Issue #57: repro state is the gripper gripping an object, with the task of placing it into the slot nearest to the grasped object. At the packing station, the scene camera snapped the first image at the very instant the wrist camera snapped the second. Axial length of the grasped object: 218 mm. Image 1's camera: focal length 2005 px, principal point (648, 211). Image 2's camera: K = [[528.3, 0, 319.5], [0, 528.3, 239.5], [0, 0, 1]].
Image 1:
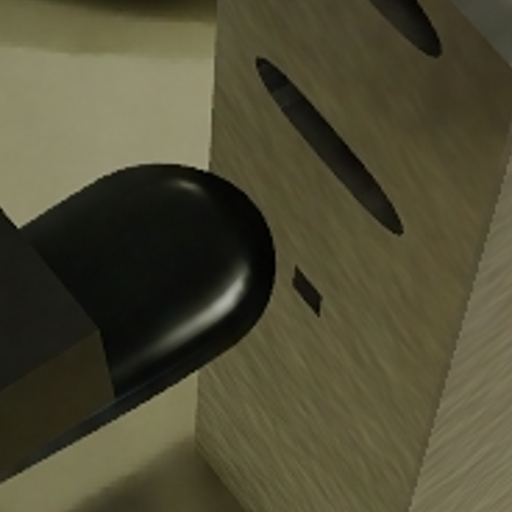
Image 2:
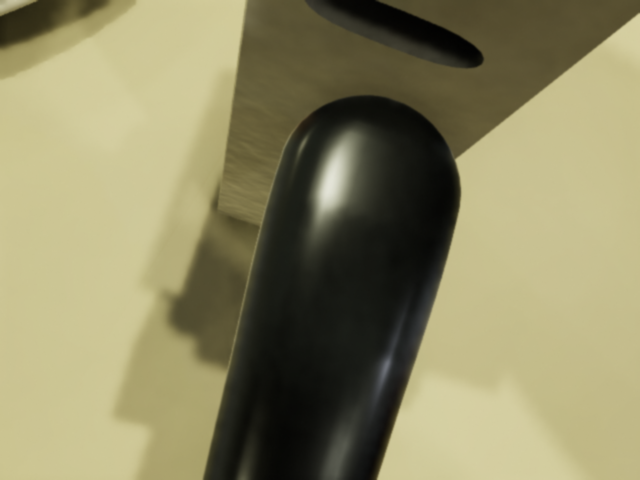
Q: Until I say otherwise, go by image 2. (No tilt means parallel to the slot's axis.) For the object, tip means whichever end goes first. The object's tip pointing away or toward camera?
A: toward
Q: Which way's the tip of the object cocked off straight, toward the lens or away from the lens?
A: Toward
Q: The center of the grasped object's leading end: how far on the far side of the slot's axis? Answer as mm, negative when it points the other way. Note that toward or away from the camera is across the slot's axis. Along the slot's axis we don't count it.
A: -1
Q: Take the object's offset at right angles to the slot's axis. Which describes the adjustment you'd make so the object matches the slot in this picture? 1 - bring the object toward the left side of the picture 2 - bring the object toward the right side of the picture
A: 1
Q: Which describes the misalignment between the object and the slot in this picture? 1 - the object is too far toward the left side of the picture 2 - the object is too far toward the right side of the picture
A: 2
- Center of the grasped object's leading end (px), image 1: (253, 202)
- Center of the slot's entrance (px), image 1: (327, 145)
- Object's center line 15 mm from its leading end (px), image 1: (118, 292)
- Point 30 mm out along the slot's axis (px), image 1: (54, 301)
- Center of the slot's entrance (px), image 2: (395, 29)
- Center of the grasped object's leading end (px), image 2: (393, 100)
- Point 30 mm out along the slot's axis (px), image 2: (333, 259)
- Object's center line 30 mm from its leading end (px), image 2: (328, 358)
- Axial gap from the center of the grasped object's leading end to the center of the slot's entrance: 10 mm
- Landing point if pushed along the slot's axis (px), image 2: (411, 30)
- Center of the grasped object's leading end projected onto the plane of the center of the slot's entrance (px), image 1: (339, 152)
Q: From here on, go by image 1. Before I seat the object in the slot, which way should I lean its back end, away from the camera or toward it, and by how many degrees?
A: Toward the camera, by 4 degrees.
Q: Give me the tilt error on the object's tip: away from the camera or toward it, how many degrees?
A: Toward the camera, 4°
